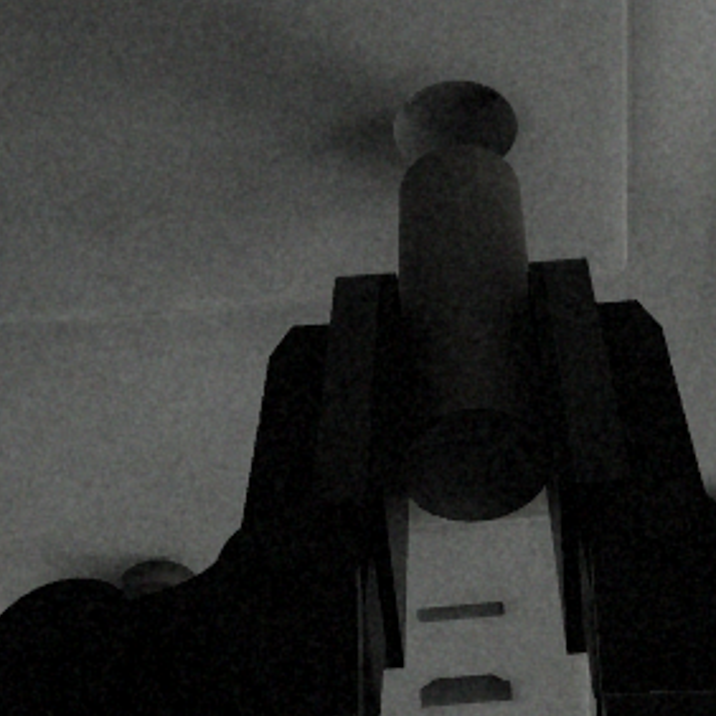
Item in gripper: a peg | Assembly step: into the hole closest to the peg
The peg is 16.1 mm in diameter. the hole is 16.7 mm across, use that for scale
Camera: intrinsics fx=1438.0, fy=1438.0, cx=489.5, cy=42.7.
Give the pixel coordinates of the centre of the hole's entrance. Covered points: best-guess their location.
[455, 130]
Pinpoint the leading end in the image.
[459, 193]
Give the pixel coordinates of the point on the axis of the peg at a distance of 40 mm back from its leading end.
[470, 406]
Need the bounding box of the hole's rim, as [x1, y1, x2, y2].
[395, 81, 516, 176]
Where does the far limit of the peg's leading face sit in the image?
[462, 241]
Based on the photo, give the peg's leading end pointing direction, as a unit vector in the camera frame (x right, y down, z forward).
[-0.05, -0.49, 0.87]
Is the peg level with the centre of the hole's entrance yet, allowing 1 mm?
no
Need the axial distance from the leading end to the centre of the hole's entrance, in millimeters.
11 mm
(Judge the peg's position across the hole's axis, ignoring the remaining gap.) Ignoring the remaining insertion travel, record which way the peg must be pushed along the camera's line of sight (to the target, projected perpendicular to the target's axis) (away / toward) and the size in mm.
Toward, 2 mm
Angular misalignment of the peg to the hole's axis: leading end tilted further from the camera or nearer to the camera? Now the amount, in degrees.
further, 6.2°
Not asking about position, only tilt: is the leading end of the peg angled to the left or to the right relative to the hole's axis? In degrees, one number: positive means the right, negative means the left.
0.4
